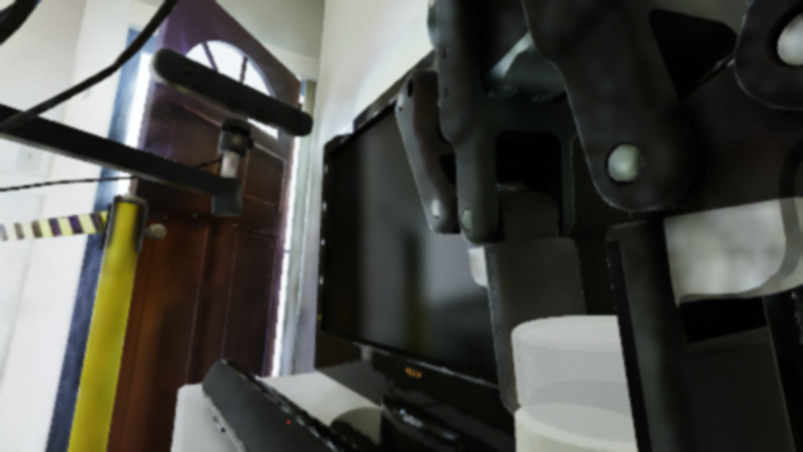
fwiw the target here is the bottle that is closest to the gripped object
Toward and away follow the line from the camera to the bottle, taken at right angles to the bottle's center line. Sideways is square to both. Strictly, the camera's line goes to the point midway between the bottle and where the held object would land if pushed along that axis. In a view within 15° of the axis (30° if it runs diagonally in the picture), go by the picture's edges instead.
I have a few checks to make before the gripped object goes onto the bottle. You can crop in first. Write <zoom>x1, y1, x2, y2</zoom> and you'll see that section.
<zoom>403, 52, 803, 452</zoom>
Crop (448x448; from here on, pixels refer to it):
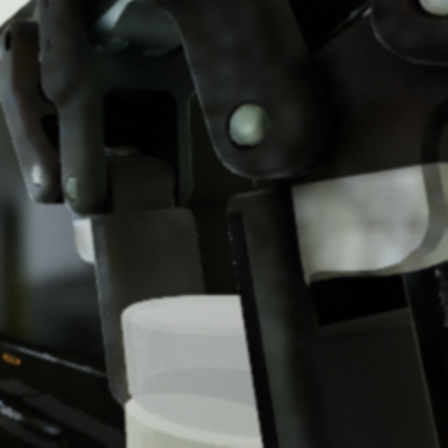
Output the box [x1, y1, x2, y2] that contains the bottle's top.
[125, 392, 292, 447]
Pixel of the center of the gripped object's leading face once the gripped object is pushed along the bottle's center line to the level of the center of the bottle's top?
(225, 419)
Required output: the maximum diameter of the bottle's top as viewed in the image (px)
171 px
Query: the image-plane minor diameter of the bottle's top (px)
47 px
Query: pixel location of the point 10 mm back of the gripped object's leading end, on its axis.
(214, 329)
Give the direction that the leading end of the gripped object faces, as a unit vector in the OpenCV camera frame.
[0.09, 0.99, -0.12]
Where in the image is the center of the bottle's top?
(202, 414)
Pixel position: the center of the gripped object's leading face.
(223, 393)
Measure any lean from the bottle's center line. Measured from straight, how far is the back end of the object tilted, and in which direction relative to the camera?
6°, toward the camera
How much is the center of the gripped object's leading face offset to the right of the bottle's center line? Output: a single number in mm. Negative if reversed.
3
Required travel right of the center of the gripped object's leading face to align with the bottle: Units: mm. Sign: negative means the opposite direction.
-3
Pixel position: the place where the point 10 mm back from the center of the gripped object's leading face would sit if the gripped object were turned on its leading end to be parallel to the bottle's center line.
(218, 328)
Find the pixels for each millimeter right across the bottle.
7.0
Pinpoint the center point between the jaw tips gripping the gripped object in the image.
(241, 437)
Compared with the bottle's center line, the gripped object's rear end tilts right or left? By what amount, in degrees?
left, 4°
